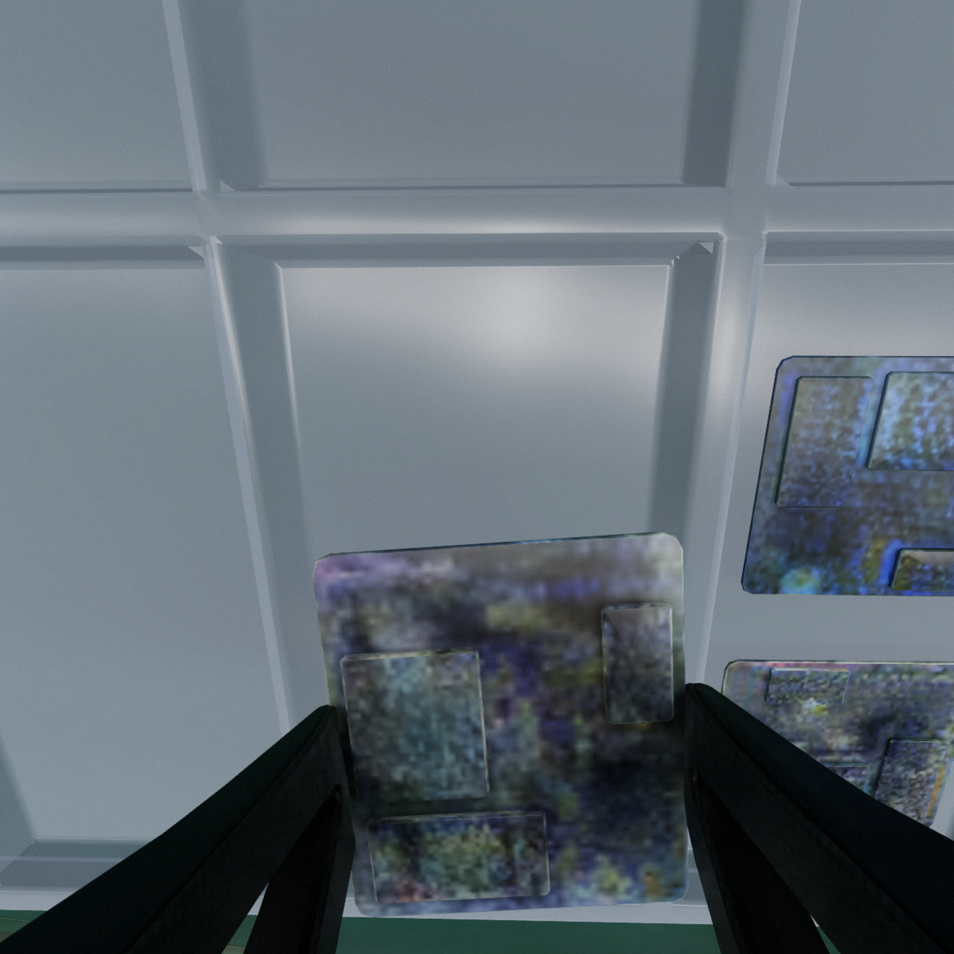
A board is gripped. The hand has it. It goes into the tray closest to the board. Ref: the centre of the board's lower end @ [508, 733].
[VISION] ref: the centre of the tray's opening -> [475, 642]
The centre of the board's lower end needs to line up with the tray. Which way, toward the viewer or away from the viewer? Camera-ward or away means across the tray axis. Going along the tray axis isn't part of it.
away
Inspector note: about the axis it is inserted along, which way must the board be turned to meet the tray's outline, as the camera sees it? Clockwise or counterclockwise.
clockwise
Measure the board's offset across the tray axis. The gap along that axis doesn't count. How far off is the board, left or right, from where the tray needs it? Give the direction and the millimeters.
7 mm right
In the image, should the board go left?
Yes
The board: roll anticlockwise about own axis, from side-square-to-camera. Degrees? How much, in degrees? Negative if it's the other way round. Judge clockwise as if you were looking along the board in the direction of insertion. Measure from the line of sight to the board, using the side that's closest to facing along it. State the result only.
2.1
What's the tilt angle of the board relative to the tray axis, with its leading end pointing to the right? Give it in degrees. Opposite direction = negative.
-0.4
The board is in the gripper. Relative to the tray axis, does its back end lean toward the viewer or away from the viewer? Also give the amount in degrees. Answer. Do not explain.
10.0 degrees toward
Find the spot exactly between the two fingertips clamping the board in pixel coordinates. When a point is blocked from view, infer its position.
[508, 730]
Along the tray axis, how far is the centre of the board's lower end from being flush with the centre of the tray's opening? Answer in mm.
36 mm
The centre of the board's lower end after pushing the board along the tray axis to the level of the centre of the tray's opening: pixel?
[507, 612]
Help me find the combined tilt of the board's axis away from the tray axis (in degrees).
10.0
